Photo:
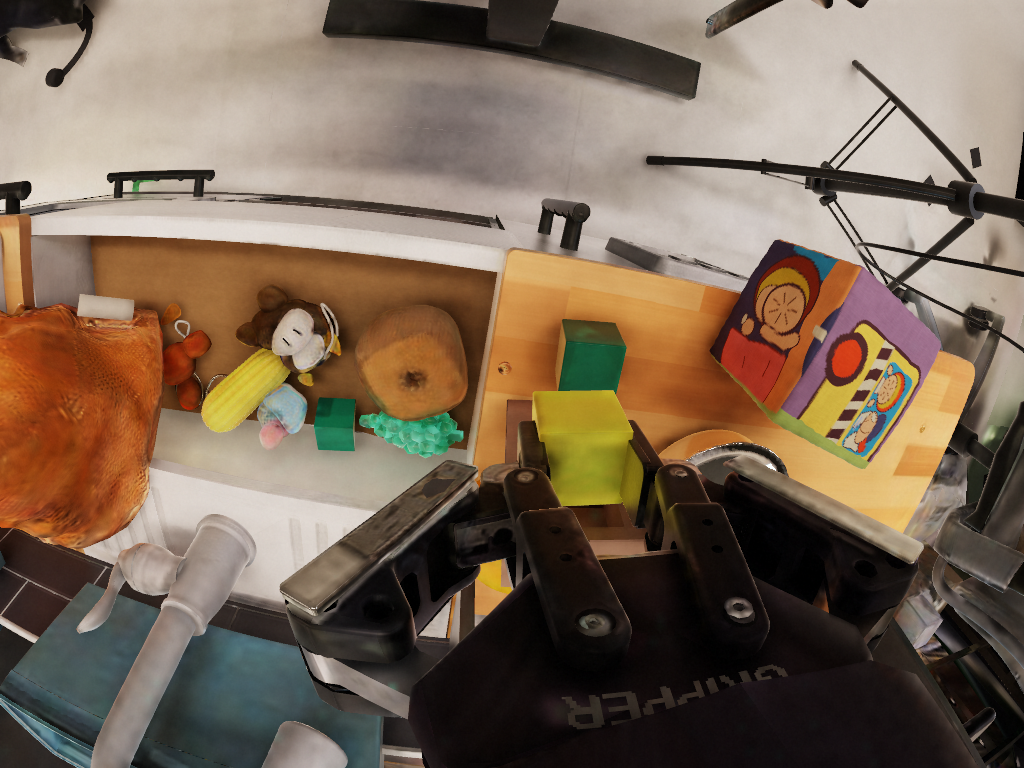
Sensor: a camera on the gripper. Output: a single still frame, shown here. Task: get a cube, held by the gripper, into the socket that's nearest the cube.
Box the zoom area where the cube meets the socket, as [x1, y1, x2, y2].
[440, 360, 660, 580]
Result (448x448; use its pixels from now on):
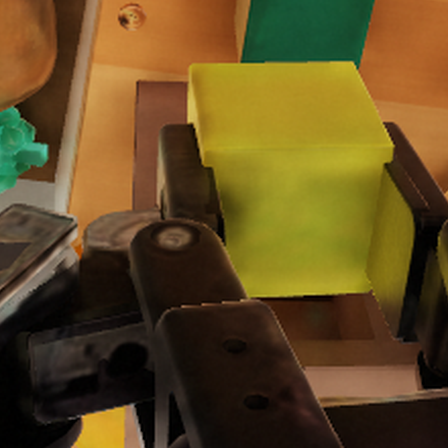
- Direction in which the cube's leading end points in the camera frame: [-0.01, 0.90, 0.44]
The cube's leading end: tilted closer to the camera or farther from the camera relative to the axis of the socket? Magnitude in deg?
3.7° farther
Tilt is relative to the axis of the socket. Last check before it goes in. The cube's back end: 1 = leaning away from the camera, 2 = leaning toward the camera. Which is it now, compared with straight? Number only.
2
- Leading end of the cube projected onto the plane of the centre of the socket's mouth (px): (268, 282)
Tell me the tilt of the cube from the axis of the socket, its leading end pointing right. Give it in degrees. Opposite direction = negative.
1.1
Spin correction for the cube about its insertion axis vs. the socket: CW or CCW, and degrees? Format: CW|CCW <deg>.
CW 2.3
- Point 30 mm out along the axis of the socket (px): (284, 137)
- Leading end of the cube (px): (273, 246)
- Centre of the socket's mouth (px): (267, 282)
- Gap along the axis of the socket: 8.1 mm
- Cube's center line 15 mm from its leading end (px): (279, 175)
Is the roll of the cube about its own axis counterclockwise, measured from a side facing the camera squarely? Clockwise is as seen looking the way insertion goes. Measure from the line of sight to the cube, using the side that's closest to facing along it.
Yes
